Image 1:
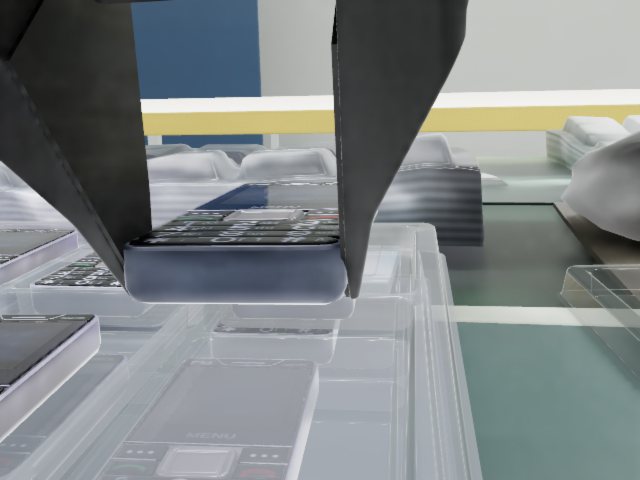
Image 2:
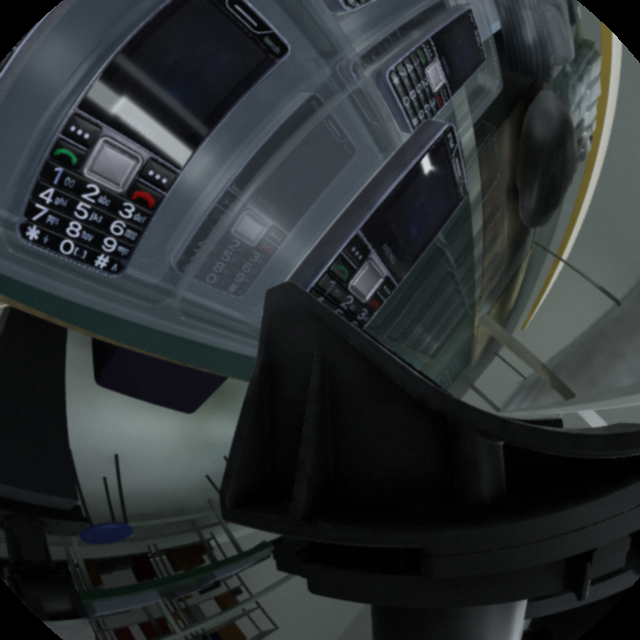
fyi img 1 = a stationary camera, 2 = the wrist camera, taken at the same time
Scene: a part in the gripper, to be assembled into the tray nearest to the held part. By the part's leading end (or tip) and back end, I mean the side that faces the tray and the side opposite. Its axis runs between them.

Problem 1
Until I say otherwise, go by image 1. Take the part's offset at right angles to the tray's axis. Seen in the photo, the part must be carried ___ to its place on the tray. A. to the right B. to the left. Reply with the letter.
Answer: B
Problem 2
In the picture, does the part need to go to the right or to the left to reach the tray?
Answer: It needs to go to the left.
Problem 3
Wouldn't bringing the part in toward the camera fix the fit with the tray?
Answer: Yes
